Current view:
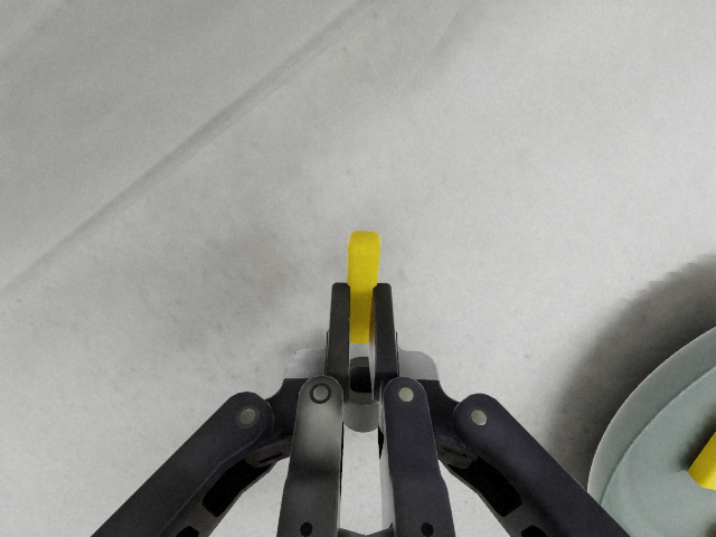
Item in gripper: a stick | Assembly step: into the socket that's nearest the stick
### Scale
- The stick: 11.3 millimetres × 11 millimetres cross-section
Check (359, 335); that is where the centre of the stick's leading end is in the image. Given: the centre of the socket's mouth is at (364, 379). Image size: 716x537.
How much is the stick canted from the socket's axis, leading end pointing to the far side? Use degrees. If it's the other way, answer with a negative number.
1
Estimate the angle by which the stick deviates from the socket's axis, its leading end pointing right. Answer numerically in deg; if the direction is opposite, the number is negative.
-1
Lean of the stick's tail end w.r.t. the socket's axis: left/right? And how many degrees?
Right, 1°
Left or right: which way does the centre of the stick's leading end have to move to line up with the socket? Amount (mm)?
Right, 2.8 mm
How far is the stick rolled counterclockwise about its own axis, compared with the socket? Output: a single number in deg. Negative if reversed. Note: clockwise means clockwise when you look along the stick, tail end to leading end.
-1
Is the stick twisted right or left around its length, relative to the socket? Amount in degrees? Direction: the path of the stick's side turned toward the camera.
Left, 1°
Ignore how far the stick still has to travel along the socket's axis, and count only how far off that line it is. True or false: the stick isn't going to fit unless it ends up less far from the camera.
True
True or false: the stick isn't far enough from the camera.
False
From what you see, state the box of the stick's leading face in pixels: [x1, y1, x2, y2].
[346, 325, 371, 346]
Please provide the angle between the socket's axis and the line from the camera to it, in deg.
31°
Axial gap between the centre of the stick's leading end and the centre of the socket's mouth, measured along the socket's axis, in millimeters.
28.6 mm
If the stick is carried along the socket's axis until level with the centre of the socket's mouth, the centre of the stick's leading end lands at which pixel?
(358, 372)
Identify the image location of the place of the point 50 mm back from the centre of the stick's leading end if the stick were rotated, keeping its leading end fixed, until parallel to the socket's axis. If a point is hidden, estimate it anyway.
(361, 242)
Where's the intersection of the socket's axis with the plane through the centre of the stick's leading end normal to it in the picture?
(365, 342)
